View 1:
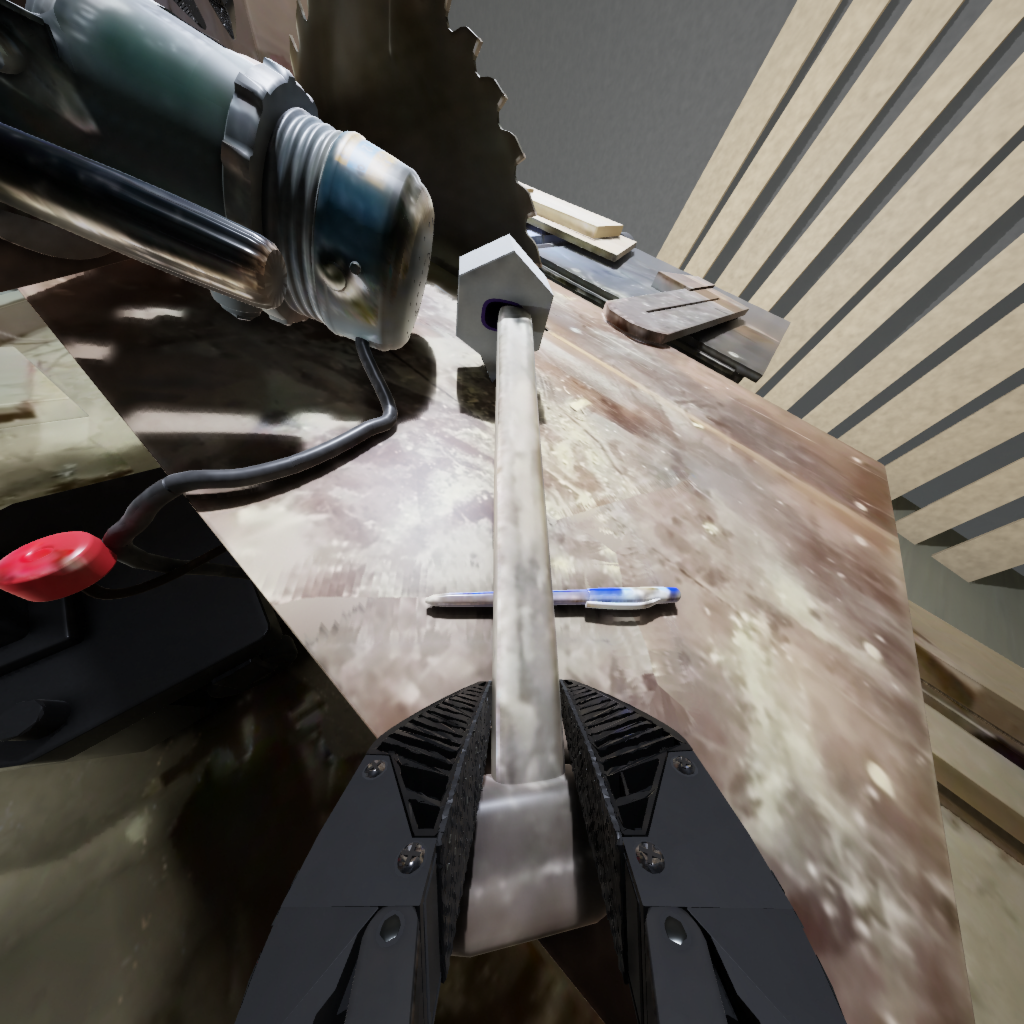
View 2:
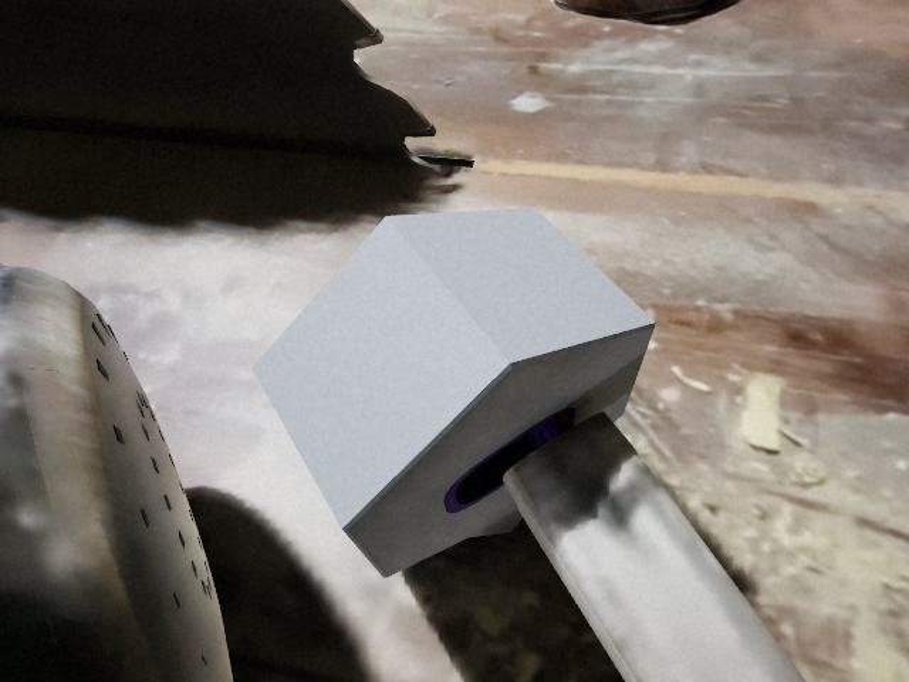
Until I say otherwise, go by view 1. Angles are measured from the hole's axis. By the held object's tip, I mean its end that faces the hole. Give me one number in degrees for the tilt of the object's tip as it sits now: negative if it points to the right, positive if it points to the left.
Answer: -5°
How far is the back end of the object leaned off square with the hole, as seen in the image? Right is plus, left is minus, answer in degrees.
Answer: -5°
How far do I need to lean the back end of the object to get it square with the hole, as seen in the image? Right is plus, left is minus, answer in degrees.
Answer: 5°
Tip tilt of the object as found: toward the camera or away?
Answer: As found, the tip is tilted 7° toward the camera.
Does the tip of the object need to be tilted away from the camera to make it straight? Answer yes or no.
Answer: yes
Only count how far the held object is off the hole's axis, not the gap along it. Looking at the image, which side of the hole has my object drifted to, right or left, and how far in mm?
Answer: Right, 8.6 mm
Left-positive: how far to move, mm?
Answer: 8.6 mm
